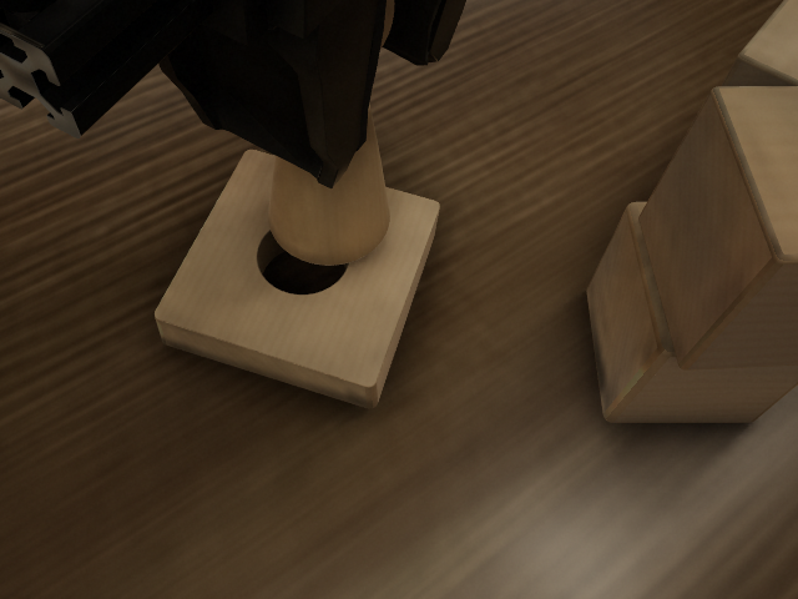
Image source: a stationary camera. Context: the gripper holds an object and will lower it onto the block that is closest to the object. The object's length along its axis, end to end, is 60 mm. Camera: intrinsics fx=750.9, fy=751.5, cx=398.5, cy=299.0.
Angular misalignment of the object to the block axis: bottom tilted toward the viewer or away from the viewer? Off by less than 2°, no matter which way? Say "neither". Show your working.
If it were straight, the object would be seen about 38° from end-on
It's seen about 37° from end-on
Its back end leans 38 - 37 = 1° toward the viewer, so its bottom points away from the viewer
Final answer: neither

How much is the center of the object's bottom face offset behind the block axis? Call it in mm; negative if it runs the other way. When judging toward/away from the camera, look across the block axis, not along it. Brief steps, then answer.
Bottom at (329, 215), block at (304, 256)
Gap along the axis ≈ 1.0 mm
Pushed straight on, it lands at (329, 218)
Its miss has a component of 37.0 px away from the viewer
Scale that way ≈ 4.05 px/mm
Offset = 37.0 / 4.05 = 9.1 mm
Final answer: 9.1
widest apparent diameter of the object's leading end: 122 px
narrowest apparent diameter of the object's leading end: 97 px
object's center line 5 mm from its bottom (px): (329, 200)
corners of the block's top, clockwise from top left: (247, 146), (442, 201), (374, 389), (147, 318)
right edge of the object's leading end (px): (389, 213)
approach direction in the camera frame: [-0.06, 0.53, 0.85]
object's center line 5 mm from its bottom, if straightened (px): (329, 199)
